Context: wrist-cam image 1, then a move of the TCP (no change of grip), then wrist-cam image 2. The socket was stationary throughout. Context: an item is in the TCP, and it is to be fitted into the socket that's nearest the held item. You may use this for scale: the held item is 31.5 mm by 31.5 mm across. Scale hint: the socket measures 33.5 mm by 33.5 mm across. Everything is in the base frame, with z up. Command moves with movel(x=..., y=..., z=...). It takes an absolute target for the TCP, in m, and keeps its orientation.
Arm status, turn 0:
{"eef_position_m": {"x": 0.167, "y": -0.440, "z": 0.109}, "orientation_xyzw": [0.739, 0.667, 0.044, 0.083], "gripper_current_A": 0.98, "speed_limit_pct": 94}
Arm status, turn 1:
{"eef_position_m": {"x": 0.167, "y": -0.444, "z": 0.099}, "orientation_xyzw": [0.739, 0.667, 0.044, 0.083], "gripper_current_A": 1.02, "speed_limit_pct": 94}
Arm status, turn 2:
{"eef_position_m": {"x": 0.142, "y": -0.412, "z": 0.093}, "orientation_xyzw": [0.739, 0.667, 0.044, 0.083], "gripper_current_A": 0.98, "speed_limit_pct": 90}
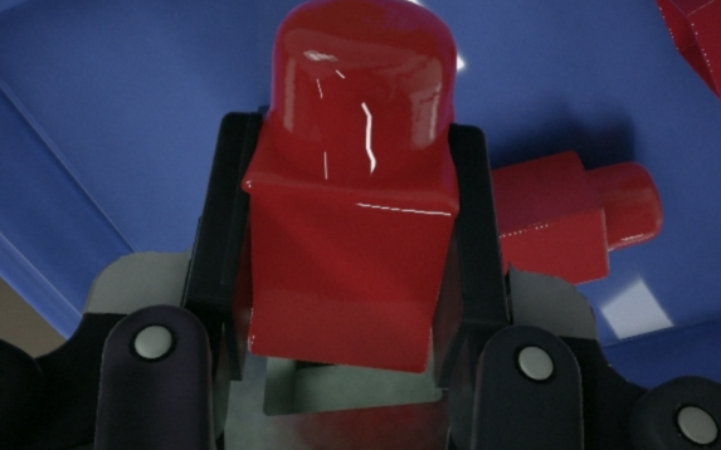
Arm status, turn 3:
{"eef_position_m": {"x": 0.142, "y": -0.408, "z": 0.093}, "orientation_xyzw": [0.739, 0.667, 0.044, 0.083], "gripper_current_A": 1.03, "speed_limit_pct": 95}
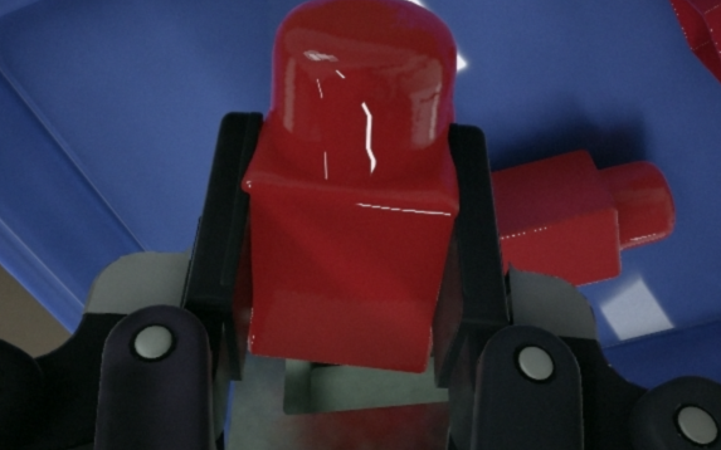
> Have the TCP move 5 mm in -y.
movel(x=0.142, y=-0.413, z=0.093)
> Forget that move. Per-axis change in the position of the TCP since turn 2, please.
{"x": 0.000, "y": 0.004, "z": 0.000}
